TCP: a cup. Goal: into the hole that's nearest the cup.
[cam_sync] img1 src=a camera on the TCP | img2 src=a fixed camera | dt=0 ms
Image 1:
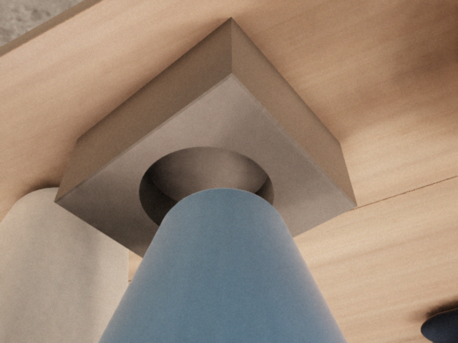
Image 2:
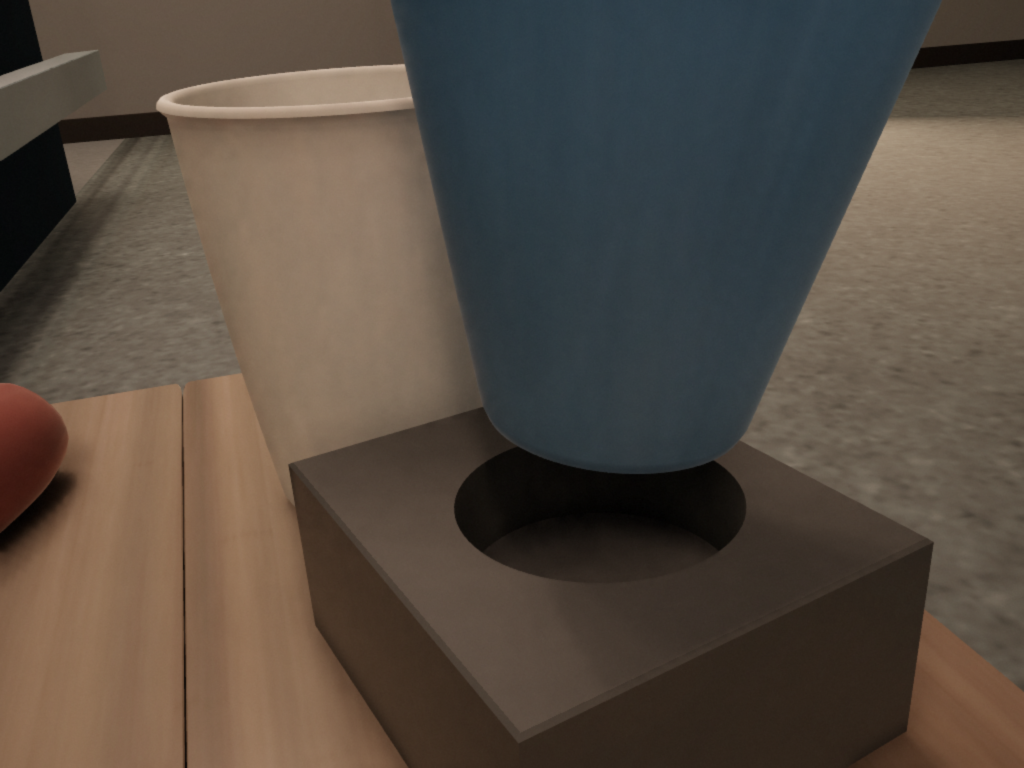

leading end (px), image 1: (223, 232)
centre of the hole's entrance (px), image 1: (206, 198)
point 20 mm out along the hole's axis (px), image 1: (204, 239)
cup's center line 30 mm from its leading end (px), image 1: (223, 305)
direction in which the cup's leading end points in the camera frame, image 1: [-0.01, -0.61, 0.79]
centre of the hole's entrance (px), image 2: (598, 497)
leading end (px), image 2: (612, 414)
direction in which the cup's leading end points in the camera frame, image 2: [-0.04, 0.91, 0.42]
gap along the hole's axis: 19.3 mm
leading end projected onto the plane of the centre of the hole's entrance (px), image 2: (614, 517)
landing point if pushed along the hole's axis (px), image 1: (223, 192)

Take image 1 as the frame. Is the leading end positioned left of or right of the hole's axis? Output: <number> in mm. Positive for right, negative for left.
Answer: 6.3

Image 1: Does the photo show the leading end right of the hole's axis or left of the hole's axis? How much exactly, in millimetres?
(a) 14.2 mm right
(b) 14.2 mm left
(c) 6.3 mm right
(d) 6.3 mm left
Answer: c

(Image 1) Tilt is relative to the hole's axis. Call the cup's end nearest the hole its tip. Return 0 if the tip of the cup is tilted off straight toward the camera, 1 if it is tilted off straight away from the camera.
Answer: 1

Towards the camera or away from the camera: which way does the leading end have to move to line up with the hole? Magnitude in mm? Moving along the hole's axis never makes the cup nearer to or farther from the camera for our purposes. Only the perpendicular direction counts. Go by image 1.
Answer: away, 3.5 mm

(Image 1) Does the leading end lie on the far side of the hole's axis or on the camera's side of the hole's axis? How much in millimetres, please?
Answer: camera's side, 3.5 mm
